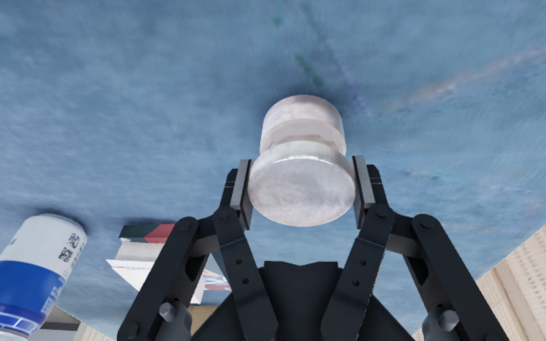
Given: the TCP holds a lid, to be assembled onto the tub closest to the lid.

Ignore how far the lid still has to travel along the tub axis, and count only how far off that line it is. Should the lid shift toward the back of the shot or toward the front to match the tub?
Toward the back
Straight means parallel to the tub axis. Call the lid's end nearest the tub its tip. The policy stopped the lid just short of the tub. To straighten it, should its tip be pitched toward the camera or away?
Its tip should be pitched toward the camera.
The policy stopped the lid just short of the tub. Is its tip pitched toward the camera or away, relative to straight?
Its tip is pitched away from the camera.
